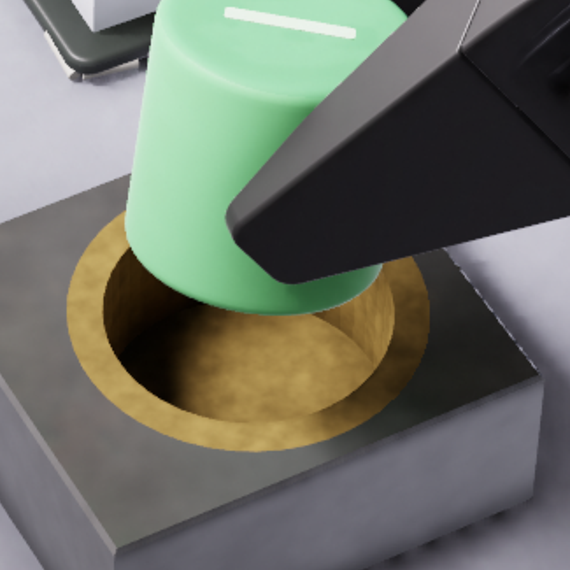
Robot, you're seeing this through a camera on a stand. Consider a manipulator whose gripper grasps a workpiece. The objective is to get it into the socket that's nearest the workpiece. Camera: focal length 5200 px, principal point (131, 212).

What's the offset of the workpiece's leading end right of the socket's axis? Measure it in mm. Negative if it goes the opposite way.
+0.2
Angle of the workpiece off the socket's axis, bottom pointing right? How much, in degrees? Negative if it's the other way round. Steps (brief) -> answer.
Bottom at (253, 246)
20 mm back along its center line: (279, 90)
If it were straight, that would be at (258, 121)
The difference has a component of 19.5 px right
At about 9.44 px/mm, that's 19.5 / 9.44 = 2.1 mm
Its top leans asin(2.1 / 20) = 6° that way, so its bottom points left
Final answer: -6
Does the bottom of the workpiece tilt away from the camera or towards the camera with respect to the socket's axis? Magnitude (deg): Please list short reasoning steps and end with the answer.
If it were straight, the workpiece would be seen about 42° from end-on
It's seen about 57° from end-on
Its top leans 57 - 42 = 15° away from the camera, so its bottom points towards the camera
Final answer: 15° towards
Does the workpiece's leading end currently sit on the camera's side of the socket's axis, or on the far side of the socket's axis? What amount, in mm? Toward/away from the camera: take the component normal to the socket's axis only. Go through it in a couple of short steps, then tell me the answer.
Bottom at (253, 246), socket at (248, 310)
Gap along the axis ≈ 18.9 mm
Pushed straight in, it lands at (248, 359)
Its miss has a component of 48.9 px towards the camera
Scale that way ≈ 6.8 px/mm
Offset = 48.9 / 6.8 = 7.2 mm
Final answer: 7.2 mm to the camera's side
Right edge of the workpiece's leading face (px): (382, 263)
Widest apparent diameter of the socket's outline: 292 px
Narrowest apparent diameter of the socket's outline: 219 px
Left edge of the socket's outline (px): (102, 304)
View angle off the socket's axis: 41°
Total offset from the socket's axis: 7.2 mm
